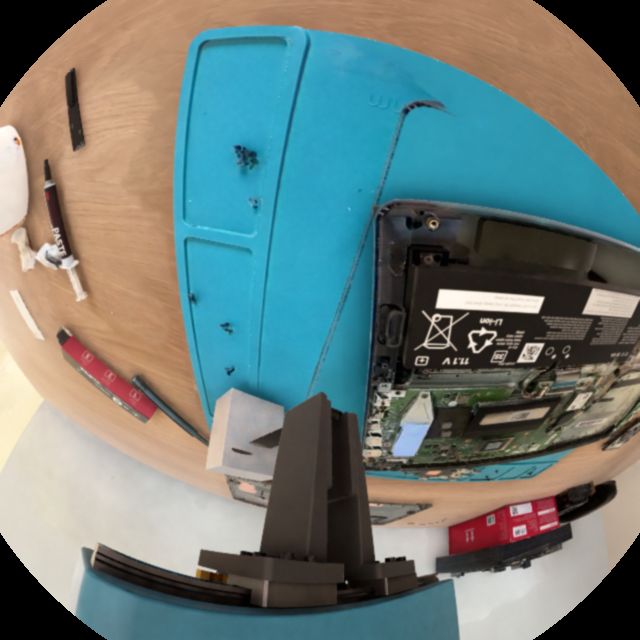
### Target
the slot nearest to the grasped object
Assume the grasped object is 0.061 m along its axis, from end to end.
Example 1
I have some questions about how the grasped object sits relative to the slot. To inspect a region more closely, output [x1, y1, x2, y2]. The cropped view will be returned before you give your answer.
[200, 400, 300, 500]
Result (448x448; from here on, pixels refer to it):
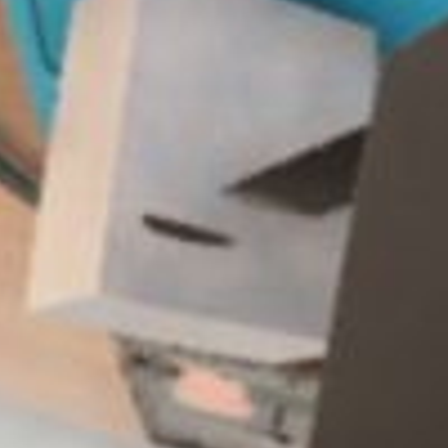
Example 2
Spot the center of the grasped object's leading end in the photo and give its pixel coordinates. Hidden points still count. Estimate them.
[263, 207]
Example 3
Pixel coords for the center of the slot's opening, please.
[189, 233]
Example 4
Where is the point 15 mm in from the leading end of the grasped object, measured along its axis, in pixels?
[333, 179]
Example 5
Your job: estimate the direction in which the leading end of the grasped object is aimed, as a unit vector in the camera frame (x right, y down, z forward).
[-0.72, 0.54, 0.44]
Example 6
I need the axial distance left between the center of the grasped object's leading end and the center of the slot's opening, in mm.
25.1 mm
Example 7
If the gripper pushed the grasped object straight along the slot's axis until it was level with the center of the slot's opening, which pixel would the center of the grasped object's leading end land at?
[178, 236]
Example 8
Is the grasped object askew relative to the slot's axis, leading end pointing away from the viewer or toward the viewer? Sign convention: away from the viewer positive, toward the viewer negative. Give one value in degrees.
-6
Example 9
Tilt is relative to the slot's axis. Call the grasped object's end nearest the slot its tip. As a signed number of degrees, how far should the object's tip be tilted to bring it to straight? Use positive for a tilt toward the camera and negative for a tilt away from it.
-6°
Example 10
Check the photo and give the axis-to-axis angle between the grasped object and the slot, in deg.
6°
